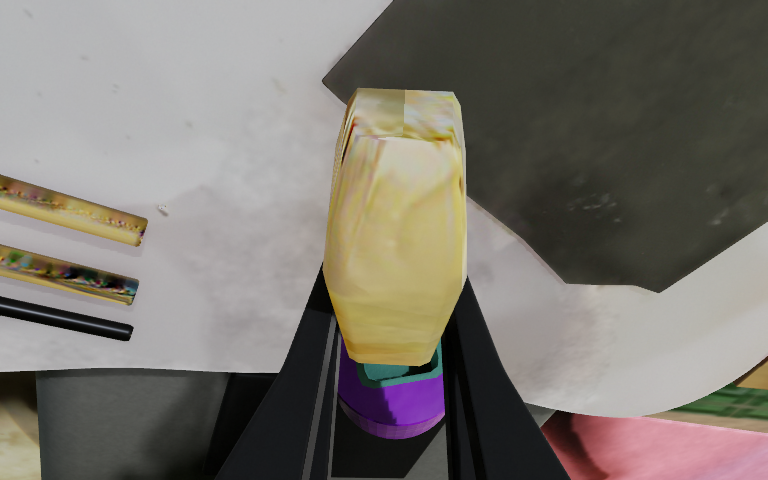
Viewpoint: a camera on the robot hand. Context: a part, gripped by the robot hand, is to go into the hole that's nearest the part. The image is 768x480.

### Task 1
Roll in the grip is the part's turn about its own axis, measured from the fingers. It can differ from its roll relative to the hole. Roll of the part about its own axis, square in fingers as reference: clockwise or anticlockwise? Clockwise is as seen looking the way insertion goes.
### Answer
clockwise
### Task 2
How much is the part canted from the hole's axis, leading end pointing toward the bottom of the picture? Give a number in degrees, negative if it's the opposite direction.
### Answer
-3
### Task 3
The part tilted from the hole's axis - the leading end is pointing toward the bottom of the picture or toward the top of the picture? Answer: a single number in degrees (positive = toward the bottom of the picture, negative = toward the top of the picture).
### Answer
-3
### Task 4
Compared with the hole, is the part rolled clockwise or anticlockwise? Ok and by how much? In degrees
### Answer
13 degrees clockwise
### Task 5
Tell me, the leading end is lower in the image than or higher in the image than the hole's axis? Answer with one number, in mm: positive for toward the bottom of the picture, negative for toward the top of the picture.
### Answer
+3.2
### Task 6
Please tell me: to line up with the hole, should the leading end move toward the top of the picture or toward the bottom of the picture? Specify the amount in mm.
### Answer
3.2 mm up
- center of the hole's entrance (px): x=398, y=346
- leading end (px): x=390, y=330
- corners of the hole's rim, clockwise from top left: x=357, y=323, x=428, y=311, x=441, y=370, x=366, y=383
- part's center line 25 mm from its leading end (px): x=392, y=308
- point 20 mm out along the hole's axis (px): x=400, y=331
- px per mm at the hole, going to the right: 2.6
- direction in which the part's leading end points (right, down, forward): [0.00, 0.40, 0.92]
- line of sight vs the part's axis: 14 degrees
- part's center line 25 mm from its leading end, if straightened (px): x=392, y=304
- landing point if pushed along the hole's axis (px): x=389, y=354
